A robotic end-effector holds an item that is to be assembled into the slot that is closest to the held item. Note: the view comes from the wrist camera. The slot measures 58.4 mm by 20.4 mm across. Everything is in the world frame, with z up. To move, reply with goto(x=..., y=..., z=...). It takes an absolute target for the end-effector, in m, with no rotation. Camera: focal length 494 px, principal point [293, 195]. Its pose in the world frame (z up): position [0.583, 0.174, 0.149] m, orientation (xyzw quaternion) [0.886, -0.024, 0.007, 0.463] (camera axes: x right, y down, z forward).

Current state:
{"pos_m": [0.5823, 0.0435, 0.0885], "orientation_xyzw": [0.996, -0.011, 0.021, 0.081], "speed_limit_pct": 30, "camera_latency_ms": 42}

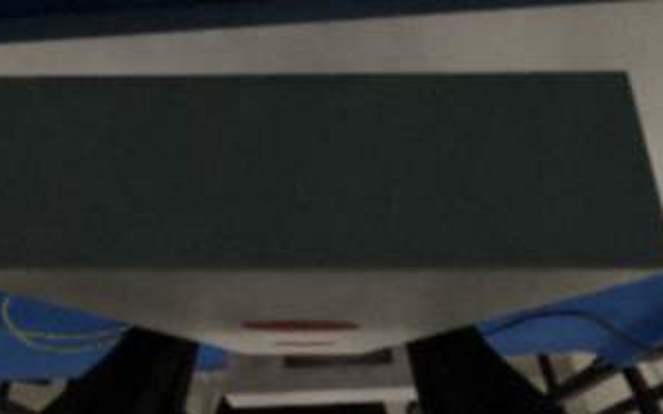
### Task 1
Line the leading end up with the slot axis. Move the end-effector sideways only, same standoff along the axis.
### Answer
goto(x=0.5999, y=0.0435, z=0.0855)
